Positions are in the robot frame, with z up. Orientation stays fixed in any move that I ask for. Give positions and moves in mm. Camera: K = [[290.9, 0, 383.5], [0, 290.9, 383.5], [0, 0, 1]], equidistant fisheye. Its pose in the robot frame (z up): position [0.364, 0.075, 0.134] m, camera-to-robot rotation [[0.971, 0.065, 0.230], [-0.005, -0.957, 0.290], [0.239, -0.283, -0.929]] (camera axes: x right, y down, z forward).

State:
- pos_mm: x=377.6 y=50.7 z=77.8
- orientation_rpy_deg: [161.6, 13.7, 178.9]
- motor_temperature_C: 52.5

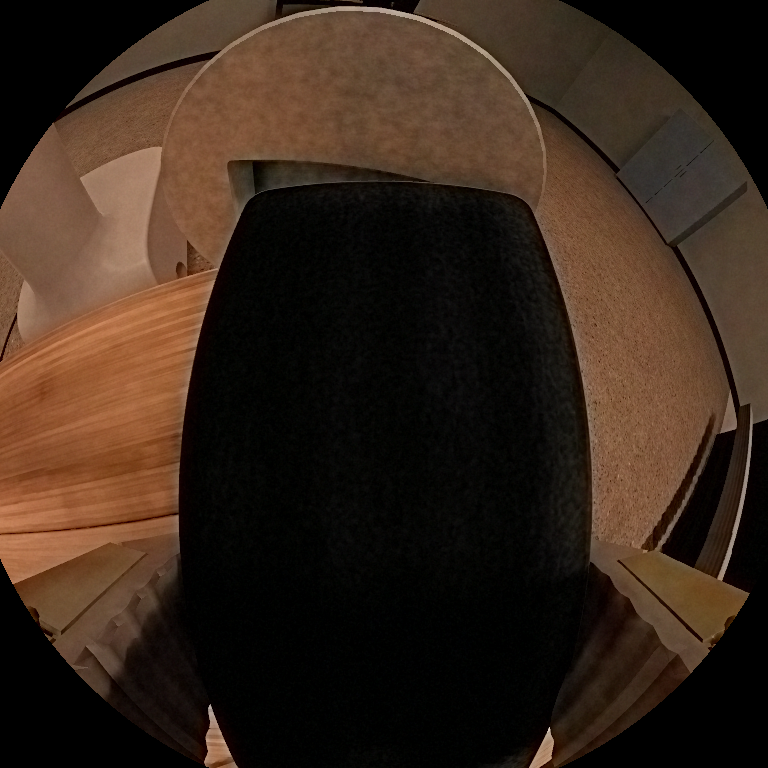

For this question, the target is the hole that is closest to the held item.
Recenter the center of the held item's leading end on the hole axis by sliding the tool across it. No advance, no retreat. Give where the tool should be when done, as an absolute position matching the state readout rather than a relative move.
x=368.5 y=50.7 z=73.0
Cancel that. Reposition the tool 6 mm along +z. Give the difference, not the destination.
x=0.0 y=0.0 z=6.0
